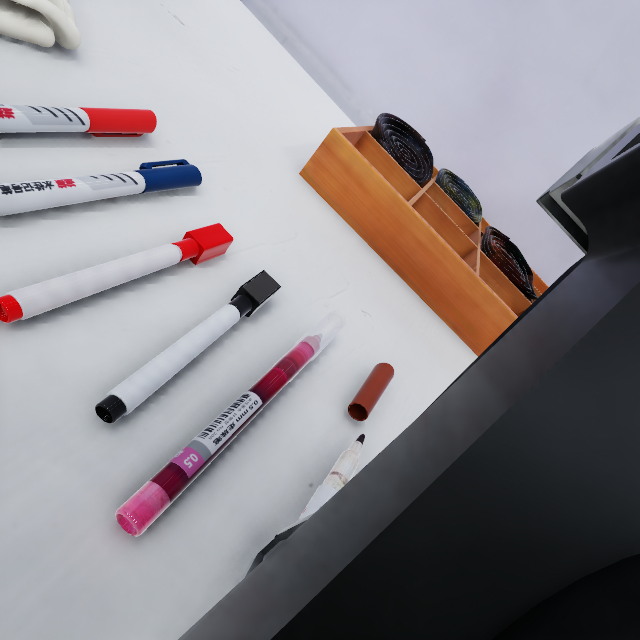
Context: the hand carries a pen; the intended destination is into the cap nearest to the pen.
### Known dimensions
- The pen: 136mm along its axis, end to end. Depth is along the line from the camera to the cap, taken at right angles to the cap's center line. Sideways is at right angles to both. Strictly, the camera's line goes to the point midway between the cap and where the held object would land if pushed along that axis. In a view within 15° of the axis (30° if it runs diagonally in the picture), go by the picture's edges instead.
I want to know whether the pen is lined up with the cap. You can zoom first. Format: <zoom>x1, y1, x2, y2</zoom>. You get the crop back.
<zoom>330, 380, 430, 480</zoom>
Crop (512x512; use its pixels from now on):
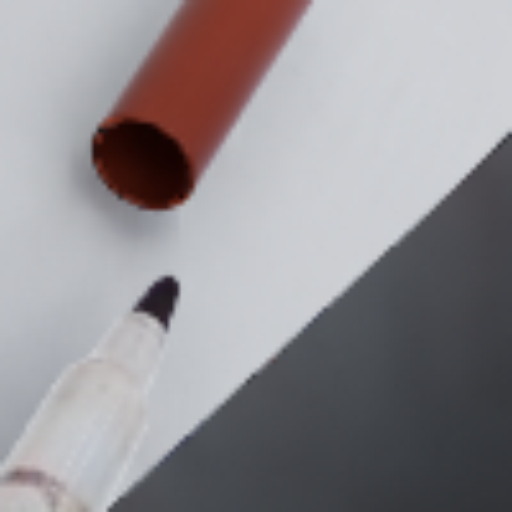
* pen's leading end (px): (172, 280)
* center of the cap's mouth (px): (141, 164)
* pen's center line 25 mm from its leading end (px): (59, 477)
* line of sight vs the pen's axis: 45°
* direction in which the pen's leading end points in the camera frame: [0.45, -0.38, 0.81]
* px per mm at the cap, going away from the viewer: 7.8
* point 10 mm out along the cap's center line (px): (101, 226)
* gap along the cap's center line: 13 mm
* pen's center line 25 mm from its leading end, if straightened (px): (57, 476)
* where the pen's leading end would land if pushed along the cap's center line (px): (220, 197)
